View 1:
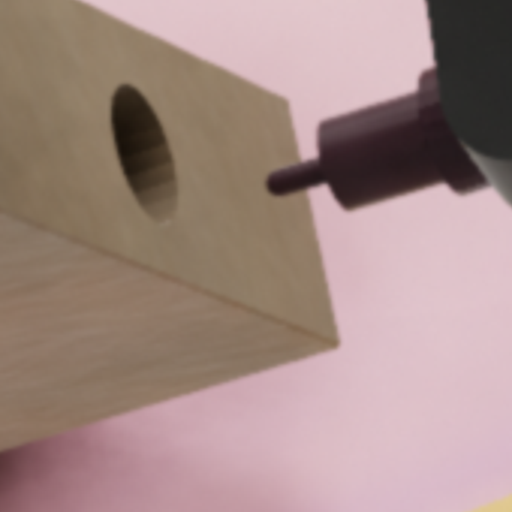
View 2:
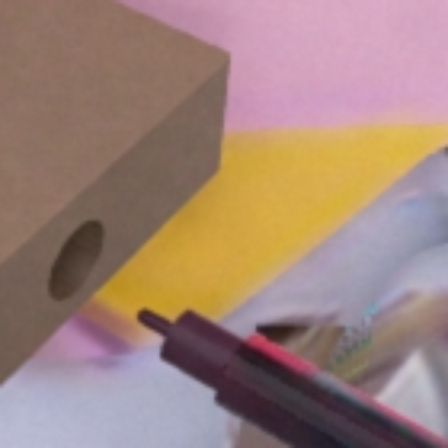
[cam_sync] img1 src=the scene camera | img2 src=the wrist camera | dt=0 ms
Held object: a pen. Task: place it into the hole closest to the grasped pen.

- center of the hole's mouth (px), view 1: (144, 154)
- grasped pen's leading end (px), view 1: (266, 187)
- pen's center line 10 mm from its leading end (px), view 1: (365, 156)
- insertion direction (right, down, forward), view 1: [-0.88, 0.30, 0.36]
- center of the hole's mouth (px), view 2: (76, 260)
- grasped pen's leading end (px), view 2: (138, 312)
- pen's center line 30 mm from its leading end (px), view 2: (308, 410)
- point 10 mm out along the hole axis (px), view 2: (130, 290)
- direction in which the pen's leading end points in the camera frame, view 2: [-0.83, -0.43, 0.36]
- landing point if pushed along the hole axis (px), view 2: (83, 281)
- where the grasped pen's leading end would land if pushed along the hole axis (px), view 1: (164, 219)

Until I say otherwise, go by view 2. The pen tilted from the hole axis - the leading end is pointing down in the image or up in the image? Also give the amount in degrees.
up, 1°

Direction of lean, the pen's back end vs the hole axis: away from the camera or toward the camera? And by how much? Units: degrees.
0°

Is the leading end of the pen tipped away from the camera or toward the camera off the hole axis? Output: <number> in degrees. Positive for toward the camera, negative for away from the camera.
0

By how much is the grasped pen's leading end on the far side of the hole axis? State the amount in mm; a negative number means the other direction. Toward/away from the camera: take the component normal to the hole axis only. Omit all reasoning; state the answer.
+5.8

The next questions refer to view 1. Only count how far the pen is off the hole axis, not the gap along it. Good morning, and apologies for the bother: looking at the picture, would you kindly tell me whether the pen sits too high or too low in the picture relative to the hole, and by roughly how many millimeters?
Too low, by 6.3 mm
